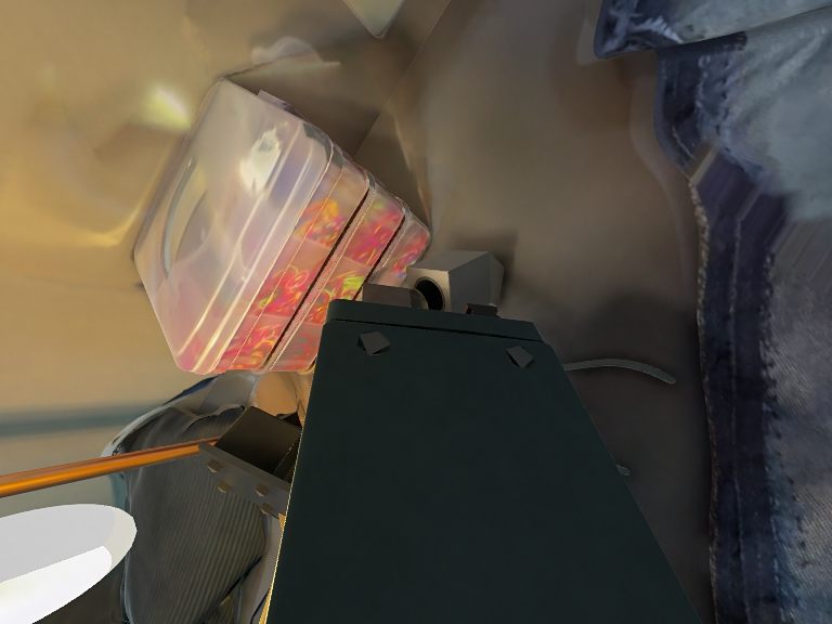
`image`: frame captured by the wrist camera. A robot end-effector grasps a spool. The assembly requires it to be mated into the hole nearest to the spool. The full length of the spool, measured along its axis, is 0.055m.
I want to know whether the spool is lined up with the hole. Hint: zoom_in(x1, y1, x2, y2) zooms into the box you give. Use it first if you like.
zoom_in(380, 230, 490, 340)
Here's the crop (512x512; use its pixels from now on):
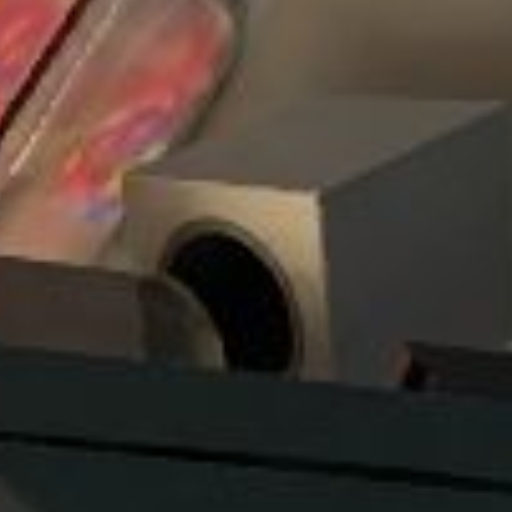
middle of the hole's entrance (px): (227, 316)
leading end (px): (167, 348)
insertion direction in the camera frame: [0.65, -0.37, 0.66]
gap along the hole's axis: 7 mm
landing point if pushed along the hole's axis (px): (201, 330)
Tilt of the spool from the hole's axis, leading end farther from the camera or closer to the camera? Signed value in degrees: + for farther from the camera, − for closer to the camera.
-1
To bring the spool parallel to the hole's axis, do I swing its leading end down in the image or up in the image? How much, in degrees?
1 degree down
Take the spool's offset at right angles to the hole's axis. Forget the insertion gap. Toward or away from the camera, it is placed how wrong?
Too far away from the camera
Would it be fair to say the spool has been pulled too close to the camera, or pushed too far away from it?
pushed
